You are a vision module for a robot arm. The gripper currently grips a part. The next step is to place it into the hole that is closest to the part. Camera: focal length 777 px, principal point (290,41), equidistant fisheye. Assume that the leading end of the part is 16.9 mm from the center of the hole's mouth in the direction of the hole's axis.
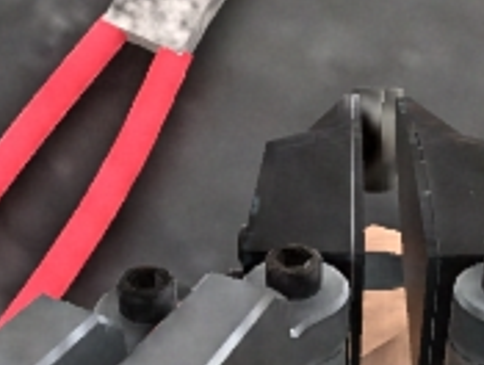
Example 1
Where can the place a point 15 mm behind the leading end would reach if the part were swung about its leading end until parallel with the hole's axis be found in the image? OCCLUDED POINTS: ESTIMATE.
(376,105)
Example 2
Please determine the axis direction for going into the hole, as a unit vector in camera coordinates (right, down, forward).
[0.01, 0.99, 0.13]
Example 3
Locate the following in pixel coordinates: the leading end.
(375,188)
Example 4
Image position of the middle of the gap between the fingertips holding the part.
(376,108)
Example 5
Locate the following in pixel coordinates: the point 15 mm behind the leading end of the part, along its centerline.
(376,103)
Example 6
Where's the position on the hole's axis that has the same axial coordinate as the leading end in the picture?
(378,183)
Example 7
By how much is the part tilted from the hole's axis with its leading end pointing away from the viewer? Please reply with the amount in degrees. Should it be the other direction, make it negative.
-9
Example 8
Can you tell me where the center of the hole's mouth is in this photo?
(376,269)
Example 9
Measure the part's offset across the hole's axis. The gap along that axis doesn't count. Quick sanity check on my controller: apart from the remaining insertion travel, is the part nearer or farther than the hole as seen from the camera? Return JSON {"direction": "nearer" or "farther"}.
{"direction": "nearer"}
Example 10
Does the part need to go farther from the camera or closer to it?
Farther from the camera, by 2.6 mm.
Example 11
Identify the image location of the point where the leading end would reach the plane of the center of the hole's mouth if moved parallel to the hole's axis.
(372,275)
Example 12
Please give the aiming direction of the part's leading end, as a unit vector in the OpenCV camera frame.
[0.00, 1.00, -0.02]
